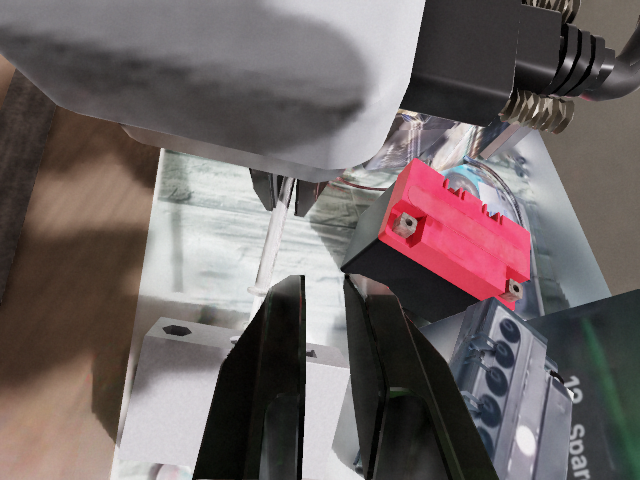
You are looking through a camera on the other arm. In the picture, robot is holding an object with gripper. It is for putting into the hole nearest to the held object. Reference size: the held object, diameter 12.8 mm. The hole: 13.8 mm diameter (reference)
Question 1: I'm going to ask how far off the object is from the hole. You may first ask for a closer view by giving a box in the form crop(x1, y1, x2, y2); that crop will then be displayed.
crop(180, 240, 340, 400)
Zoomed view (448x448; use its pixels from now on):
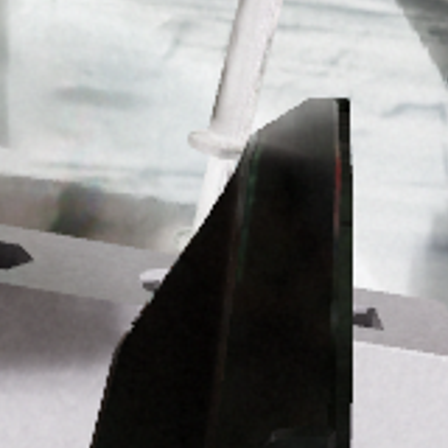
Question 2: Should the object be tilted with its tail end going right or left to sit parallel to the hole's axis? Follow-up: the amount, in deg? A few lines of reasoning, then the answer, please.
Leading end at [201, 247]
30 mm back along its center line: [242, 76]
If it were straight, that would be at [242, 75]
The difference has a component of 0.7 px right
At about 6.03 px/mm, that's 0.7 / 6.03 = 0.1 mm
Its tail end leans asin(0.1 / 30) = 0° that way
Final answer: 0°
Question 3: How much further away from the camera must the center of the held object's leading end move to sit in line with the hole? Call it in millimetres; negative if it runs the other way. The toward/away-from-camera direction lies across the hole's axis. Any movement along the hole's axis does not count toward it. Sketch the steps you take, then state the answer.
Leading end at [201, 247], hole at [179, 285]
Gap along the axis ≈ 8.4 mm
Pushed straight in, it lands at [190, 294]
Its miss has a component of 7.3 px towards the camera
Scale that way ≈ 2.23 px/mm
Offset = 7.3 / 2.23 = 3.3 mm
Final answer: 3.3
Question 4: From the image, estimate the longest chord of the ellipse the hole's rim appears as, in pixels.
82
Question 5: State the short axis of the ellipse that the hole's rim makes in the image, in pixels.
30
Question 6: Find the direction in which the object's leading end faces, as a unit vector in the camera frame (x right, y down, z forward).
[-0.24, 0.97, 0.07]
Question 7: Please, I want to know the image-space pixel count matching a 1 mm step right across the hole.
5.9
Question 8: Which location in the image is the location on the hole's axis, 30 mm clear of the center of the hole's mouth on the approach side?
[218, 117]
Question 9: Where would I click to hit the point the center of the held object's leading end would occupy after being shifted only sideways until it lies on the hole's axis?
[190, 238]
